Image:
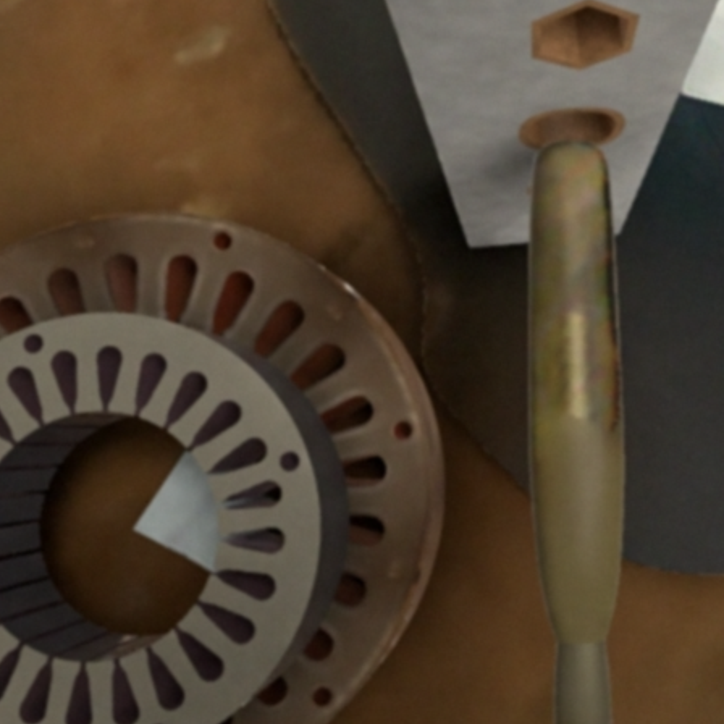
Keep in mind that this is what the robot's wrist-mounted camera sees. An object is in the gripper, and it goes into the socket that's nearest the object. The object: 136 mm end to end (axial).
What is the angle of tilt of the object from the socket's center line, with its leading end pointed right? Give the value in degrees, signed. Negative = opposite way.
5
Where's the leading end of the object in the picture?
(569, 151)
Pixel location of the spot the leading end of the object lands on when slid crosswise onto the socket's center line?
(574, 155)
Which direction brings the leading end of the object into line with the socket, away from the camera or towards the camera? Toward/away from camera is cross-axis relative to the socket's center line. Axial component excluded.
Away
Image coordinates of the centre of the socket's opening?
(571, 130)
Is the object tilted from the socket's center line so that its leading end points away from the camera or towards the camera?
Away
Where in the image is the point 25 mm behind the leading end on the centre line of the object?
(572, 307)
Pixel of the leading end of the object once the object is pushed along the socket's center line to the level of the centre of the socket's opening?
(566, 126)
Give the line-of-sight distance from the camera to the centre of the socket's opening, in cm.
11.3 cm
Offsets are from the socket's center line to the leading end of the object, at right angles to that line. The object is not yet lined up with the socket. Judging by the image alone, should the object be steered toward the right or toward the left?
Toward the right
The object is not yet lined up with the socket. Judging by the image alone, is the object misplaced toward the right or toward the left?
Toward the left
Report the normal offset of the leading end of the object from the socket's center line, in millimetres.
2
